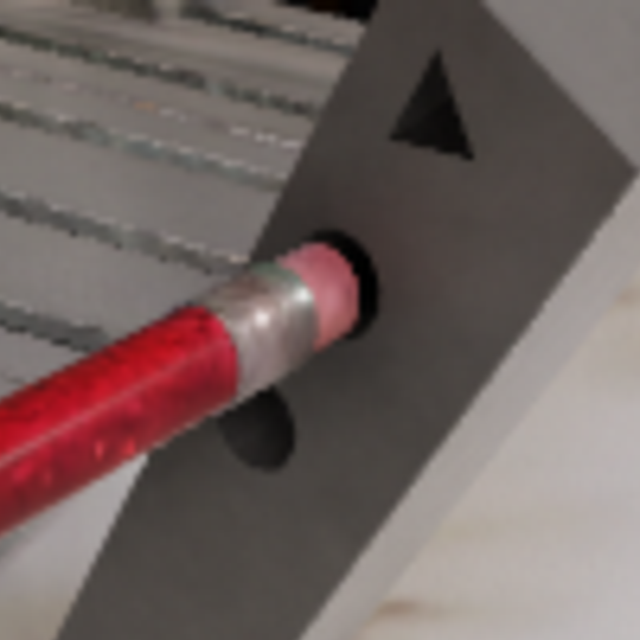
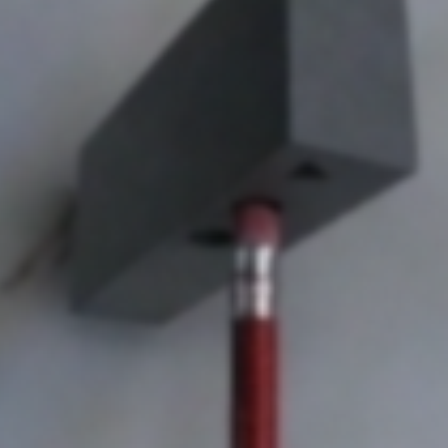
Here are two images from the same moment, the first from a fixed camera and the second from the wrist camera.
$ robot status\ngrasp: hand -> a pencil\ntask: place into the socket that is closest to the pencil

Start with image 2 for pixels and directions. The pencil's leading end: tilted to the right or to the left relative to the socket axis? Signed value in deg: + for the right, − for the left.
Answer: 1
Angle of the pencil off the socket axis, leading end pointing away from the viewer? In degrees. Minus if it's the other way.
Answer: 4
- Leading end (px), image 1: [328, 289]
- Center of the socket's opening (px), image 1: [335, 286]
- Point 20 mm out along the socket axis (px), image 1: [203, 377]
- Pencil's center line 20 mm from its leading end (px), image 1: [193, 363]
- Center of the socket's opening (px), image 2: [256, 207]
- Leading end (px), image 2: [255, 212]
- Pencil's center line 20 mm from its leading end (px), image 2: [254, 327]
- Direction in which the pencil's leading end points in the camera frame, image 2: [-0.01, -0.94, 0.33]
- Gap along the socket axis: 0.09 cm
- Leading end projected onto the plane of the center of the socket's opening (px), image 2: [255, 207]
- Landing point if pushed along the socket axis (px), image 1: [333, 285]
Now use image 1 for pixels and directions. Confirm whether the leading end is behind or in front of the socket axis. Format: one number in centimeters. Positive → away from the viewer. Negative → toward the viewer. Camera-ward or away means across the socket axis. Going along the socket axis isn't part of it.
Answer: 0.01
